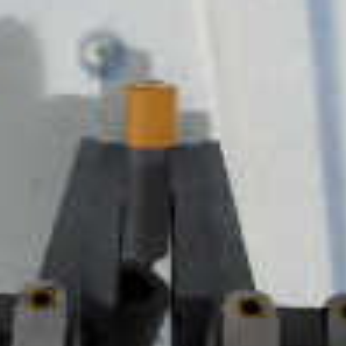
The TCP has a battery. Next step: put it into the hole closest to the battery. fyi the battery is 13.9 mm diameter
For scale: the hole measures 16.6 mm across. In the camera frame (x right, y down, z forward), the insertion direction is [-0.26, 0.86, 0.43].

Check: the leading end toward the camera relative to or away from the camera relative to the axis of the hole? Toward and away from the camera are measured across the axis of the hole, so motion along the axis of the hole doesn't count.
Away
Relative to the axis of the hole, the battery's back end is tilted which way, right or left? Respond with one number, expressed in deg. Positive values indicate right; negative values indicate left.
-16
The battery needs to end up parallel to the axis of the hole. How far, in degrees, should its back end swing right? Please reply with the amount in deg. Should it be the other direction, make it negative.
16
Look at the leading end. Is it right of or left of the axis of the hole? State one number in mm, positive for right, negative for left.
2.3
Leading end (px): (145, 255)
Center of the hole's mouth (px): (127, 282)
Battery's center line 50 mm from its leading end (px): (151, 80)
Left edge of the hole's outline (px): (98, 272)
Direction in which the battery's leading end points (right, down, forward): [-0.01, 0.95, 0.32]
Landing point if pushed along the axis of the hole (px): (140, 268)
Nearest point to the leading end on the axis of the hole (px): (131, 269)
